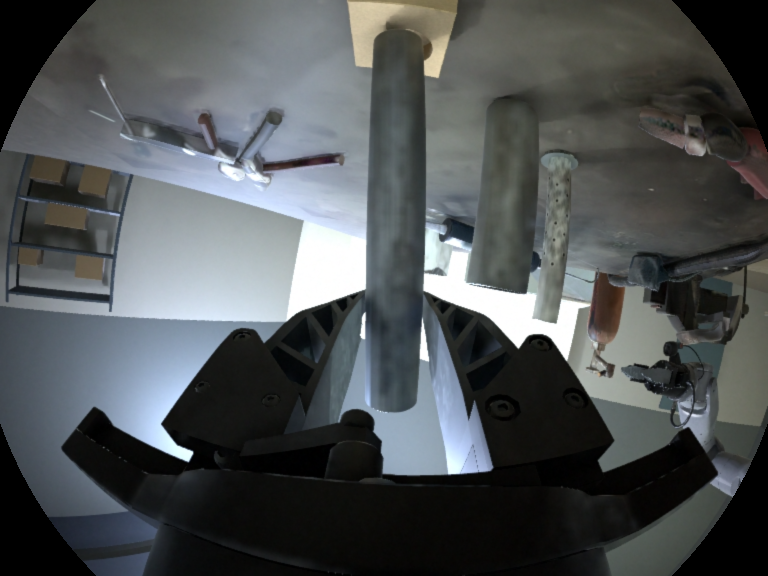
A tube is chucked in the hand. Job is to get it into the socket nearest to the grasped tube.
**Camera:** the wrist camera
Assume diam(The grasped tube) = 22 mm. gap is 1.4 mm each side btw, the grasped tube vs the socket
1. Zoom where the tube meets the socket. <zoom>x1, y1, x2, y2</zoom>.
<zoom>250, 0, 520, 270</zoom>
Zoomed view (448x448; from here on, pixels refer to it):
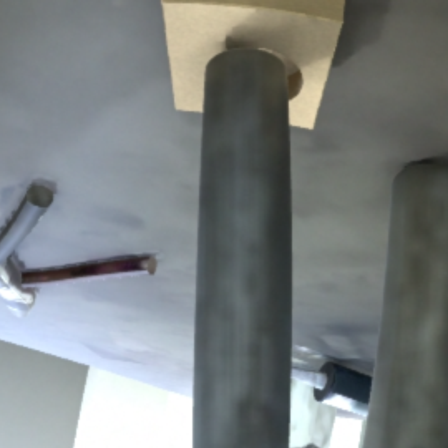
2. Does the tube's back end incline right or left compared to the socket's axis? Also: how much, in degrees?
right, 10°
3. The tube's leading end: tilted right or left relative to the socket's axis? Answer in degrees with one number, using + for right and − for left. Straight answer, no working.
-10
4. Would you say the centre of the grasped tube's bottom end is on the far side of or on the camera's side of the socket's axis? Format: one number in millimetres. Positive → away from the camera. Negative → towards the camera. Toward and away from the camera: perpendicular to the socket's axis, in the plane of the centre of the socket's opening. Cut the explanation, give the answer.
-7
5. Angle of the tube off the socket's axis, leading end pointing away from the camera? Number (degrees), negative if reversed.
-5
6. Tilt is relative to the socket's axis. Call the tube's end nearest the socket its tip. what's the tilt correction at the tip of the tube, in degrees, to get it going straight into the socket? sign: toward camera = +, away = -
-5°
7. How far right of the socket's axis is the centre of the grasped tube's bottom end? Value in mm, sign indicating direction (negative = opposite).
-4
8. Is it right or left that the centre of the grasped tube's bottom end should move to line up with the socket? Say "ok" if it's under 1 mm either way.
right
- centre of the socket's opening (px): (260, 78)
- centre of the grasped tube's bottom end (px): (246, 72)
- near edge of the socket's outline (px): (268, 49)
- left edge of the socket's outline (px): (217, 69)
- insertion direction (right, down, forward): [0.18, -0.98, -0.03]
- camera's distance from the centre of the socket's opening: 15.1 cm
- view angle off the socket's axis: 43°
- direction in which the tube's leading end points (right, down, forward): [0.02, -0.99, -0.14]
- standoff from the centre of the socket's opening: 6 mm
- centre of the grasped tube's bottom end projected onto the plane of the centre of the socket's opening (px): (249, 59)
